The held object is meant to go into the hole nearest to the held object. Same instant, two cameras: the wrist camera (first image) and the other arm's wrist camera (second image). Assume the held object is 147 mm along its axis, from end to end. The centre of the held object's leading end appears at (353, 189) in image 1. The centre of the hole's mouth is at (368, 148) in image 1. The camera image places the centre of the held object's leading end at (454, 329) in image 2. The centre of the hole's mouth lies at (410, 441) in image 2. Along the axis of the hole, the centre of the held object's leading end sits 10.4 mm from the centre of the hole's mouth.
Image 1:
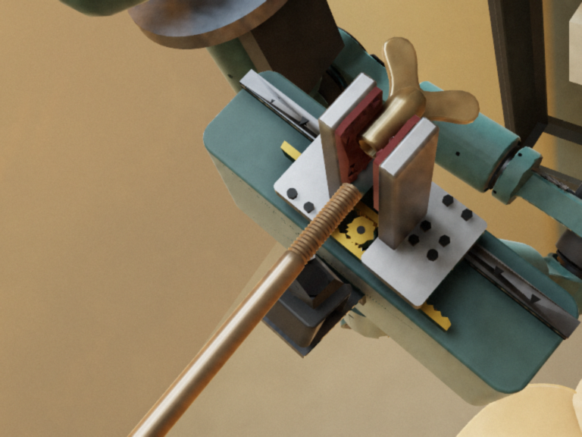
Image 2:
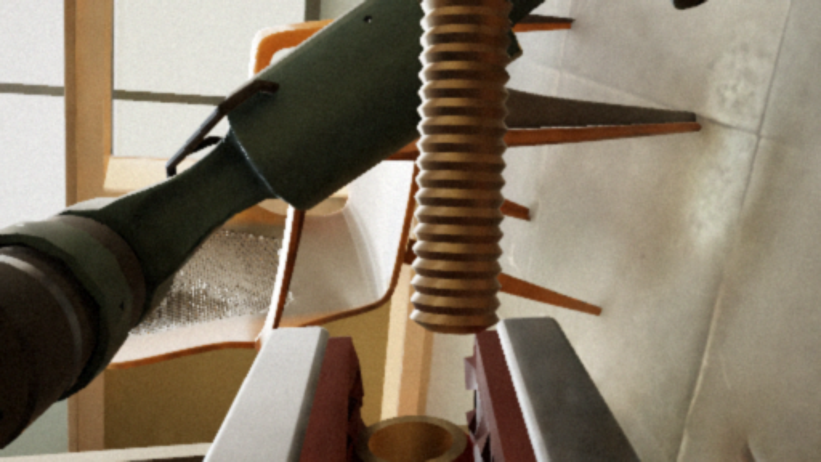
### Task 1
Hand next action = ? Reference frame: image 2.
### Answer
Tilt the held object's rear end 4° left and 12° to the near side, pivoting on its leading end. Shift the held object 4 mm left and 4 mm to the far side. Then slide it straight in.

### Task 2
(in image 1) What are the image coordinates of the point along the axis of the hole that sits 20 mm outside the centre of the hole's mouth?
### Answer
(319, 203)

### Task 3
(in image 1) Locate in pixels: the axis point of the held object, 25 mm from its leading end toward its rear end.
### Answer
(297, 256)

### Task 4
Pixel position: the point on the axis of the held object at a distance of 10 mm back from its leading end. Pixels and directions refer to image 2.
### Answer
(459, 186)

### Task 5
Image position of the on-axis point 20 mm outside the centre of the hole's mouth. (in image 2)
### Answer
(398, 187)

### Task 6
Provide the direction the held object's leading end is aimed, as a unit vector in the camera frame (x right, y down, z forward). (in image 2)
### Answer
[-0.04, 1.00, 0.04]

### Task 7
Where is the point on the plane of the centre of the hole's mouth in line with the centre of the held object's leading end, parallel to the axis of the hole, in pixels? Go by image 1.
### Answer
(378, 161)
